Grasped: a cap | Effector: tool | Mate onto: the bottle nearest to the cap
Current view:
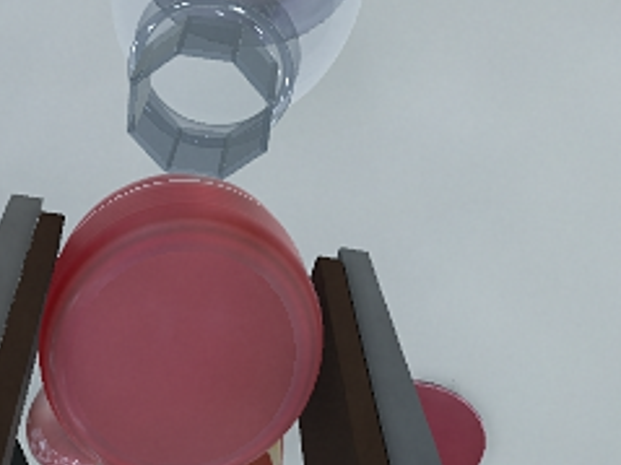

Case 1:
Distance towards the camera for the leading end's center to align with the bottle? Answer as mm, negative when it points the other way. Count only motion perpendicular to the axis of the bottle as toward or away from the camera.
2
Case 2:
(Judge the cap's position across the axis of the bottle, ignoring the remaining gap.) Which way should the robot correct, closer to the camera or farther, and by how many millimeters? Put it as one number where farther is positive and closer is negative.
-2 mm
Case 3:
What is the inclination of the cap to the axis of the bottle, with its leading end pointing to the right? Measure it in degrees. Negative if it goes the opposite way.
-7
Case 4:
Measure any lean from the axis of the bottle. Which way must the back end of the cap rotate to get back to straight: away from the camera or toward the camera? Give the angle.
Away from the camera, 21°
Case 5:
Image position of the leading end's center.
(177, 292)
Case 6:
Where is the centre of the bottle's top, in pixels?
(199, 116)
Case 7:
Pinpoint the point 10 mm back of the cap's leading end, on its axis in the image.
(181, 326)
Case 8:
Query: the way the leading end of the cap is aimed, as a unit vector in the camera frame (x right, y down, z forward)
[-0.14, -0.08, 0.99]
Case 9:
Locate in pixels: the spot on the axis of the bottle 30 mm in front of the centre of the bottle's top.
(170, 221)
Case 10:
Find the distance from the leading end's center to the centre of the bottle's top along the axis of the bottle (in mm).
41
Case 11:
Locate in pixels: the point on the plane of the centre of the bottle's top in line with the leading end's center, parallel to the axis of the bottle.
(215, 130)
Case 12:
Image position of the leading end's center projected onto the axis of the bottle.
(155, 274)
